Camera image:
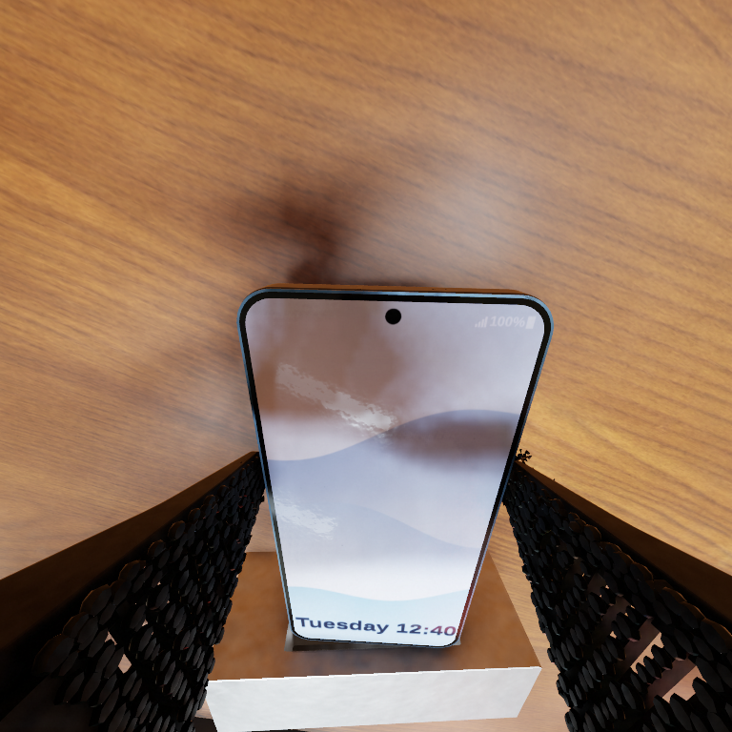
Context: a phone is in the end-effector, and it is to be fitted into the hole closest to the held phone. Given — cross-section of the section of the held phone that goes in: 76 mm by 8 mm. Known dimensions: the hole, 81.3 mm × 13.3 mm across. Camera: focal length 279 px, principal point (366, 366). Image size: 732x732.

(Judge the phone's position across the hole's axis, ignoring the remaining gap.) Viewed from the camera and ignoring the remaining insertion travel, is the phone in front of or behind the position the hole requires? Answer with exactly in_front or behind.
in_front

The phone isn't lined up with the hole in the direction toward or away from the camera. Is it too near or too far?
Too near

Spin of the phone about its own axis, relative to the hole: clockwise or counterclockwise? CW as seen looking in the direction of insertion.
Clockwise

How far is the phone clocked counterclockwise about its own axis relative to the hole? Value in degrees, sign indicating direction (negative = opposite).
-5

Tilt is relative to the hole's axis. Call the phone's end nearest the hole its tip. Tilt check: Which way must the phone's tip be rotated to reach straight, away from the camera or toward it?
The tip must be rotated 2° toward the camera.

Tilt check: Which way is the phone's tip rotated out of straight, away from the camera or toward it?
The tip is rotated 2° away from the camera.

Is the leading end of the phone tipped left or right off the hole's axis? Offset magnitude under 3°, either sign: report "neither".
neither
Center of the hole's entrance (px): (373, 630)
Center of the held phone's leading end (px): (373, 633)
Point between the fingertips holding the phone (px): (382, 471)
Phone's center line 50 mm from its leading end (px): (377, 568)
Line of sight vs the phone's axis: 22°

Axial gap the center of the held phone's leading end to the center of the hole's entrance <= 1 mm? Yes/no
Yes
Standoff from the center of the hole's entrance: 1 mm
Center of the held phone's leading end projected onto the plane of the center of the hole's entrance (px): (373, 634)
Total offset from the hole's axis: 2 mm
